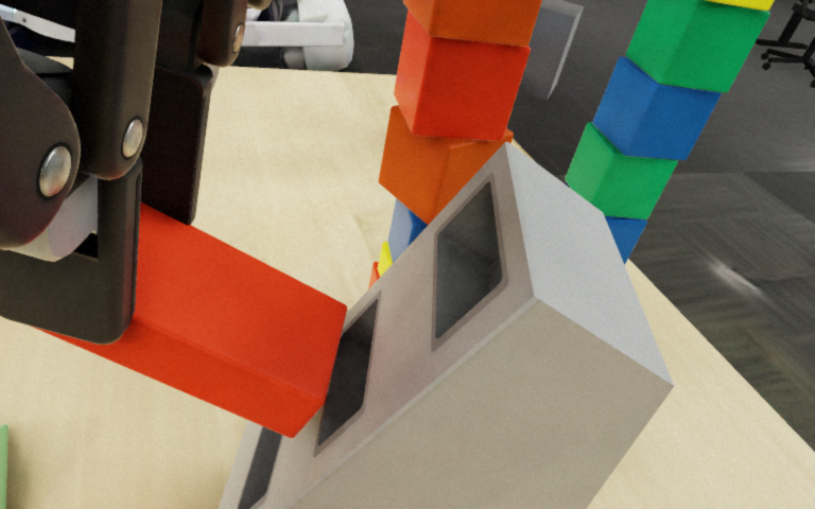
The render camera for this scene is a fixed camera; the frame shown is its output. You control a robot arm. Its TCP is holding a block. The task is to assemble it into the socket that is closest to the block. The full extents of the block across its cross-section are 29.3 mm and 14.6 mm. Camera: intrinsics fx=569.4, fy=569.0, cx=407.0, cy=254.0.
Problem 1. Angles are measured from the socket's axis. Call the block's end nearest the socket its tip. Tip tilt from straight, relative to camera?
3.6° toward the camera.
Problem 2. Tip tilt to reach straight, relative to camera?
3.6° away from the camera.
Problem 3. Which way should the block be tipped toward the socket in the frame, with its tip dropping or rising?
dropping
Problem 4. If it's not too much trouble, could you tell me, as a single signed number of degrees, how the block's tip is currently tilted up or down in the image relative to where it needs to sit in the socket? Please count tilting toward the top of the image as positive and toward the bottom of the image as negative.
+1.5°
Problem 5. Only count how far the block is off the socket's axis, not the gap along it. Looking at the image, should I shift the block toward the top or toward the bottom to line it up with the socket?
Shift it toward the top of the image.
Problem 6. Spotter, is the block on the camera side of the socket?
No
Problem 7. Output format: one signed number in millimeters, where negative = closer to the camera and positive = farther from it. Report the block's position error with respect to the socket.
3.0
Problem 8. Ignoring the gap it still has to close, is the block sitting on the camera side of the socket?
No
